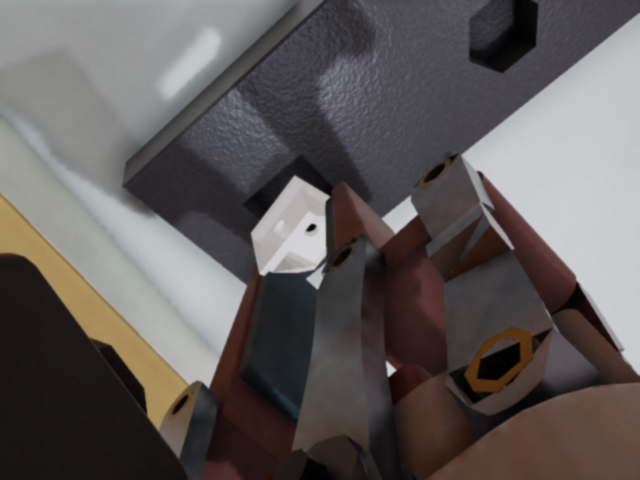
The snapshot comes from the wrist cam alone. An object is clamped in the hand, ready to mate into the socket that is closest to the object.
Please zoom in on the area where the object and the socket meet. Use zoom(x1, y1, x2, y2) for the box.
zoom(170, 120, 370, 320)
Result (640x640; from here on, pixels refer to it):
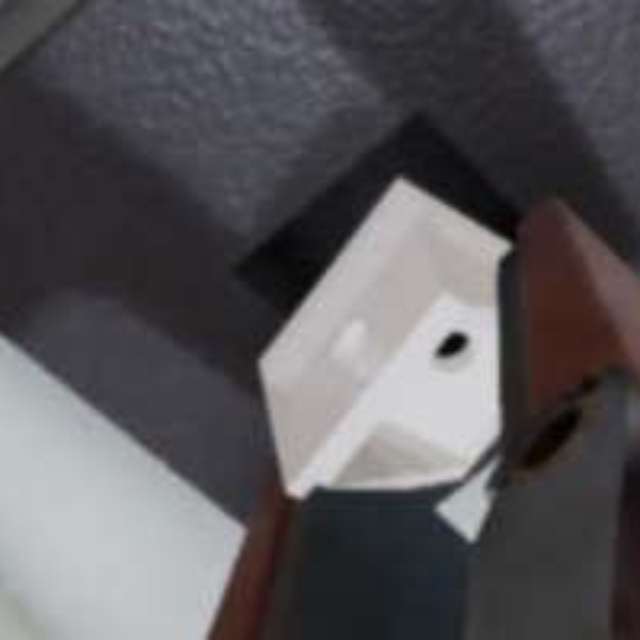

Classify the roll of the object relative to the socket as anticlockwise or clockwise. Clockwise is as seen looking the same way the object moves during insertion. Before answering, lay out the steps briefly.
Across its leading end, its midline runs from [359, 414] to [500, 237]
Matched to the socket, that would run from [339, 400] to [519, 252]
So it's rolled about 13° anticlockwise
Final answer: anticlockwise

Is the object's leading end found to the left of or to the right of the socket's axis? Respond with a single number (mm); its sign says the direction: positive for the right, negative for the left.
0.0

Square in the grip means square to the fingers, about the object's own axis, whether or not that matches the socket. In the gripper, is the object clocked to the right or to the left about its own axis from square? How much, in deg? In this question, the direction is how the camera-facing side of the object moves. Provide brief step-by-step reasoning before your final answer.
Across its leading end, its midline runs from [359, 414] to [500, 237]
Square in the fingers, that would run from [345, 405] to [513, 247]
So it's rolled about 9° to the left
Final answer: left, 9 degrees

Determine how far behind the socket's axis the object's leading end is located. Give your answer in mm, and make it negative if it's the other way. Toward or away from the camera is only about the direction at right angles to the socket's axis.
3.5

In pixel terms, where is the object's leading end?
[428, 327]

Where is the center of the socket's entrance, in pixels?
[407, 271]

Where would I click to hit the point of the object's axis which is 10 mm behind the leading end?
[450, 388]

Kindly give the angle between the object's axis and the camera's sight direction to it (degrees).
33 degrees

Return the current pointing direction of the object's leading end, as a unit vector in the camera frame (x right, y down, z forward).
[-0.21, -0.53, 0.82]

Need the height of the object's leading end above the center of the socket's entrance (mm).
4.5 mm

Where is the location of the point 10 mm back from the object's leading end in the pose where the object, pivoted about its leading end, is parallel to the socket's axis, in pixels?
[450, 388]

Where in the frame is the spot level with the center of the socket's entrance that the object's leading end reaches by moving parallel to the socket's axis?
[419, 302]
